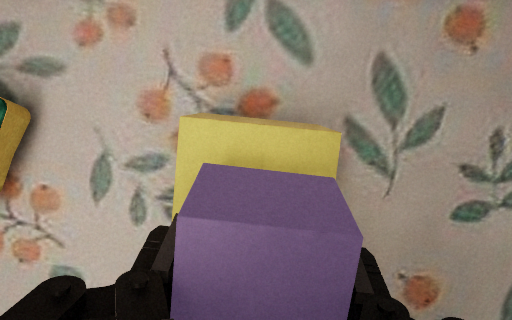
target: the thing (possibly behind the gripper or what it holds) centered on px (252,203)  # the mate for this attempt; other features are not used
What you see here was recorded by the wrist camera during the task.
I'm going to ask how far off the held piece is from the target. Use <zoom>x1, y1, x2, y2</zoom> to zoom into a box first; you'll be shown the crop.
<zoom>100, 0, 410, 310</zoom>
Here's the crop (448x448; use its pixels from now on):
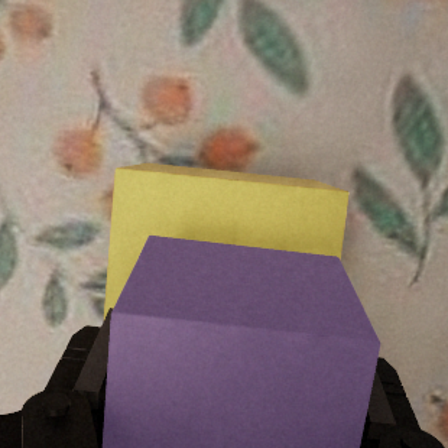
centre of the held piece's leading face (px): [233, 332]
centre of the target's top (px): [220, 294]
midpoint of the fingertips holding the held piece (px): [232, 361]
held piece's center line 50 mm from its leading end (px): [230, 444]
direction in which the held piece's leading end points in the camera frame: [0.02, -0.28, 0.96]
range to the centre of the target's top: 18.9 cm
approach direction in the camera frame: [0.00, -0.13, 0.99]
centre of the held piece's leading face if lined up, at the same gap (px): [220, 311]
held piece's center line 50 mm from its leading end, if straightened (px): [235, 408]
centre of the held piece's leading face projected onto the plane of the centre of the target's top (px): [232, 313]

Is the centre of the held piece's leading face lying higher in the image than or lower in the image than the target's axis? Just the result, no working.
lower

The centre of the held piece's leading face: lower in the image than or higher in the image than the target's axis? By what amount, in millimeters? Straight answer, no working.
lower, 5.9 mm

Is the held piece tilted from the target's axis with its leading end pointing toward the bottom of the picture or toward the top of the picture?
up

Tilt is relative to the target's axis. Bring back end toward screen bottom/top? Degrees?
Toward screen top, 9°

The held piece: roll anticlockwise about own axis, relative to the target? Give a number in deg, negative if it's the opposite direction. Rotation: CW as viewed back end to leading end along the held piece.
-1

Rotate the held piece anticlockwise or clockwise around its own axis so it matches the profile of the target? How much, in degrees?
anticlockwise, 1°

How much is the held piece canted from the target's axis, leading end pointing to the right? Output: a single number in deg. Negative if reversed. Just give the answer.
1

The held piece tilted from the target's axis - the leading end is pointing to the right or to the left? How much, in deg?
right, 1°
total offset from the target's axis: 6.9 mm
